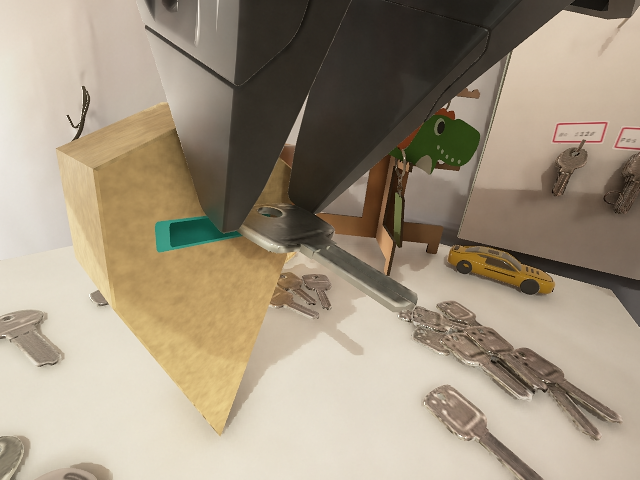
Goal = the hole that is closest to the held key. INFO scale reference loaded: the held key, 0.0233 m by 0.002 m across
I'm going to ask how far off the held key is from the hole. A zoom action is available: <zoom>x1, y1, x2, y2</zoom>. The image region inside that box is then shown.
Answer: <zoom>60, 10, 440, 390</zoom>
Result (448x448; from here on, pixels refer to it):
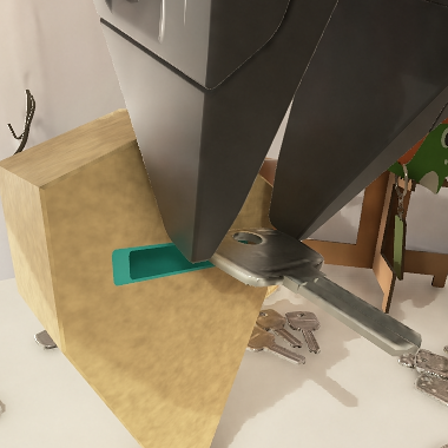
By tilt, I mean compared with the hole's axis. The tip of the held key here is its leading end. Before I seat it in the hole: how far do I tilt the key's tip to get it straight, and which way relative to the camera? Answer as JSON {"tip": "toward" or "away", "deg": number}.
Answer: {"tip": "away", "deg": 4}
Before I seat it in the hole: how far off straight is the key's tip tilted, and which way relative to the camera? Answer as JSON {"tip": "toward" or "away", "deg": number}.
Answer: {"tip": "toward", "deg": 4}
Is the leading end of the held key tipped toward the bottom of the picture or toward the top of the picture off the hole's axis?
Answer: Up
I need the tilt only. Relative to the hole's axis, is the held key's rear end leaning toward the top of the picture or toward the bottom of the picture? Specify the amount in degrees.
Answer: Down, 8°
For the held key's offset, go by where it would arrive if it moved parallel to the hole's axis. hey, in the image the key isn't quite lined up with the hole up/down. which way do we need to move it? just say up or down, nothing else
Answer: down
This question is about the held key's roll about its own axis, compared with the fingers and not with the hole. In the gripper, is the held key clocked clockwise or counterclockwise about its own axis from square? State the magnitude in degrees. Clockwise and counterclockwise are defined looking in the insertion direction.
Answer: Clockwise, 2°
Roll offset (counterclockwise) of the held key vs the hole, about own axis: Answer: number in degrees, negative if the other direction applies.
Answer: 1
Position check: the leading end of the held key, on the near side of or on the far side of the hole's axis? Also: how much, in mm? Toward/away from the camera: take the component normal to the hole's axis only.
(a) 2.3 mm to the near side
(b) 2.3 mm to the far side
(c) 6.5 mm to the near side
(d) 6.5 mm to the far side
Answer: b
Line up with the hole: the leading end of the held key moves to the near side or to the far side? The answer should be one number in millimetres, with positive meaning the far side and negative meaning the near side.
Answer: -2.3
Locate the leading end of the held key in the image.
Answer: (232,232)
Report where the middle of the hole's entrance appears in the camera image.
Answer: (191,256)
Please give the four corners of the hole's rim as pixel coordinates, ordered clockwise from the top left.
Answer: (128,251), (238,237), (237,259), (130,280)
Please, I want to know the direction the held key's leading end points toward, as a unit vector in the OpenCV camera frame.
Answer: [-0.73, -0.45, 0.52]
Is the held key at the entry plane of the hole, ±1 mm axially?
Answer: No
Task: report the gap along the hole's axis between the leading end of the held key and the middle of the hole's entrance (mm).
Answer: 7.0 mm
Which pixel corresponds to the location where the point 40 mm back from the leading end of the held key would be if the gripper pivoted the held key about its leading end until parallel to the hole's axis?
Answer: (391,292)
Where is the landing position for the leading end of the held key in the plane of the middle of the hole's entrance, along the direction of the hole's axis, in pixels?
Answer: (214,225)
